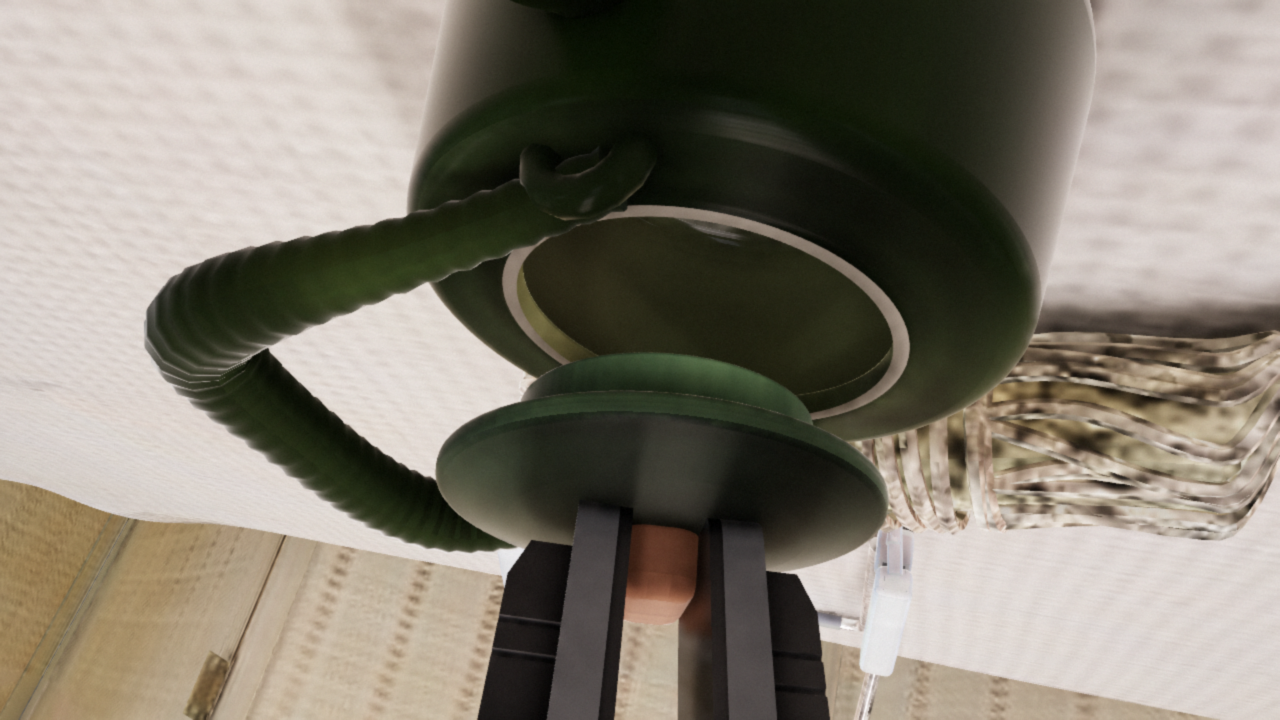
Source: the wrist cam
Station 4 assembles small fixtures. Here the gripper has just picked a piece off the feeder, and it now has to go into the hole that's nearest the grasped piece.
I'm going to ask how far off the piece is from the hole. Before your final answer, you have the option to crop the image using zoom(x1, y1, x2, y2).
zoom(350, 30, 1040, 720)
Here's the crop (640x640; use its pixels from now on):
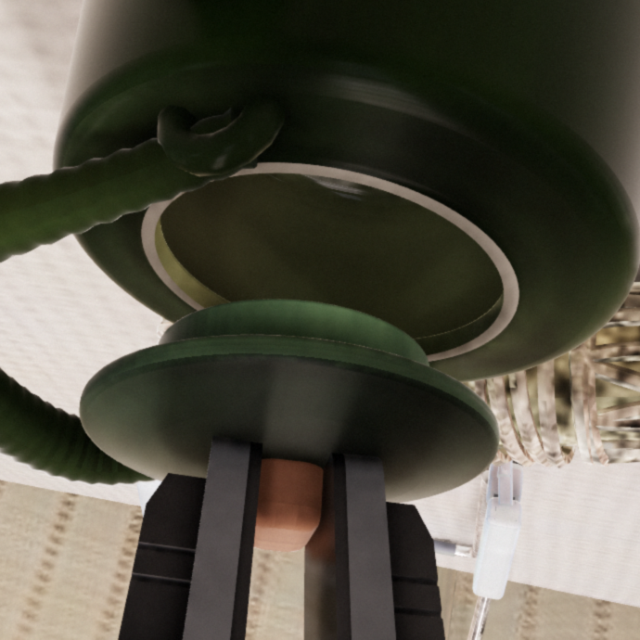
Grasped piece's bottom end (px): [292, 365]
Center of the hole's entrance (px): [323, 282]
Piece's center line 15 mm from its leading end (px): [284, 458]
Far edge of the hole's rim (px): [306, 351]
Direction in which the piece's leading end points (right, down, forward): [0.08, -0.87, 0.49]
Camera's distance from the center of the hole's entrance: 12.6 cm
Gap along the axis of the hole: 10.2 mm
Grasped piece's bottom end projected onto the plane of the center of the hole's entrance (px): [305, 309]
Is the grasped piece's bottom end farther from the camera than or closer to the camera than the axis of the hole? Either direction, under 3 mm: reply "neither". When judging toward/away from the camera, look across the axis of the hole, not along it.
Farther
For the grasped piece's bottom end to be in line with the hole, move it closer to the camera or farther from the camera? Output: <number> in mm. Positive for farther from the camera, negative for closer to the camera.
-10.0
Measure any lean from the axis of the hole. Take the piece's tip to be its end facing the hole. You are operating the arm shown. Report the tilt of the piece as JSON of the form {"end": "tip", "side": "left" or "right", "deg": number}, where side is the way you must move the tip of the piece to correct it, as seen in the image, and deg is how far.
{"end": "tip", "side": "right", "deg": 8}
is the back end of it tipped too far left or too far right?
right
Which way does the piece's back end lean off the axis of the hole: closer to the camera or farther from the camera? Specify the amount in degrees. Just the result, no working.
3 degrees closer
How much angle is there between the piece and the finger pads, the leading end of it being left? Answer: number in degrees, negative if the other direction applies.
0
